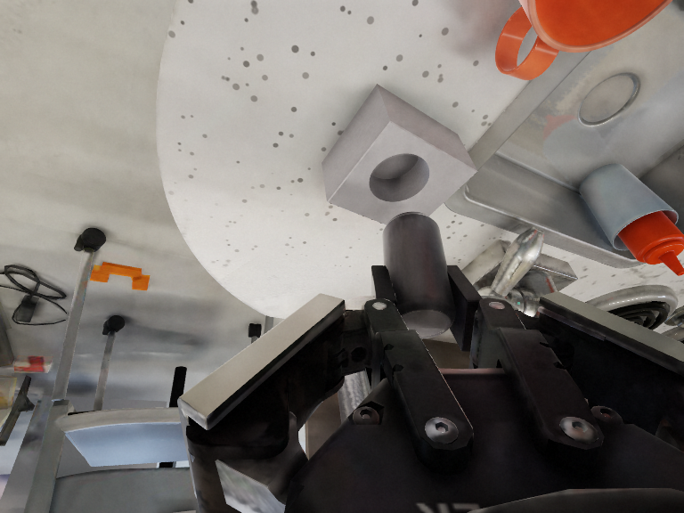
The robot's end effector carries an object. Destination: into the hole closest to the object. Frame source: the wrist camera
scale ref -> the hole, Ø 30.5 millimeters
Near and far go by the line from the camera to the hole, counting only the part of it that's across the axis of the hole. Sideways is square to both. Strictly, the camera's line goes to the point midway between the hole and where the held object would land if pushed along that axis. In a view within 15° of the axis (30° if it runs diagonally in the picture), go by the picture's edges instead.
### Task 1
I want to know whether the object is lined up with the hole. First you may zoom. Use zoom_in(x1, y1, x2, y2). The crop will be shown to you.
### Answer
zoom_in(230, 90, 550, 410)
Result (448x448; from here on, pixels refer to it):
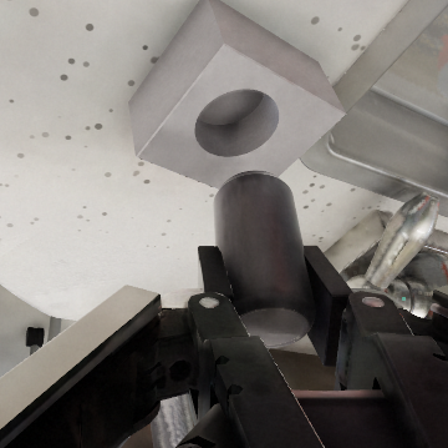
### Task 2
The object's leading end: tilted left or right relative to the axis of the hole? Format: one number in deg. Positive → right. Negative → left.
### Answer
7
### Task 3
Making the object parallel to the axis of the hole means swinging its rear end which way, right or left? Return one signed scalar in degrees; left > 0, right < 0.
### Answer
-7
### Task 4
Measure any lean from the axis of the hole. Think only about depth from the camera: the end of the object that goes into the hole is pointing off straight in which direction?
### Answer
Away from the camera
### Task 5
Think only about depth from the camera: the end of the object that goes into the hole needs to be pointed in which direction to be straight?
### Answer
Toward the camera
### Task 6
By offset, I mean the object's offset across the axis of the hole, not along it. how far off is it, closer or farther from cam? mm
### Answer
farther, 14.8 mm
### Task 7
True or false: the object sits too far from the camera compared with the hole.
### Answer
True
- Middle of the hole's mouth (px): [236, 125]
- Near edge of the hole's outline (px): [226, 92]
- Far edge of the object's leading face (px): [258, 218]
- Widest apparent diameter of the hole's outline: 87 px
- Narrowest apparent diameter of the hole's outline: 63 px
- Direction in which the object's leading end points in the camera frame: [0.03, -0.75, 0.66]
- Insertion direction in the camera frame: [-0.12, -0.78, 0.62]
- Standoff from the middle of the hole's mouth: 20.8 mm
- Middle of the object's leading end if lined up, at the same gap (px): [250, 166]
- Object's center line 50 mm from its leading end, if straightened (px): [291, 319]
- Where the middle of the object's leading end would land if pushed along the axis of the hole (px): [239, 155]
